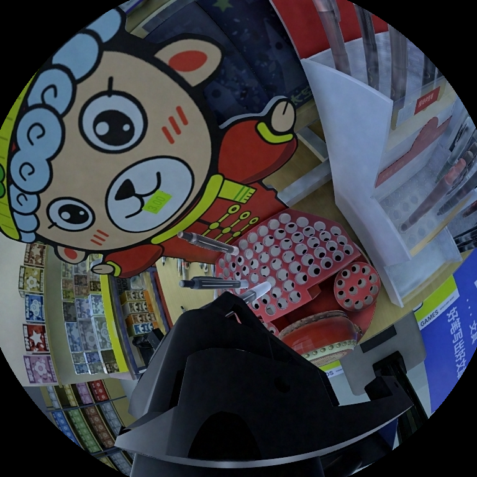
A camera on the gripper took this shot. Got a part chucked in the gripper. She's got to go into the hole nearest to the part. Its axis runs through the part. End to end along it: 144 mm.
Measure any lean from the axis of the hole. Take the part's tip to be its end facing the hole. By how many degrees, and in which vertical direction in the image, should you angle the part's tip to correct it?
7° down
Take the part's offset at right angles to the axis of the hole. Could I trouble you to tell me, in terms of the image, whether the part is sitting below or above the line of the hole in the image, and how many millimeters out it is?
Below, 2 mm
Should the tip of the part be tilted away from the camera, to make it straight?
No
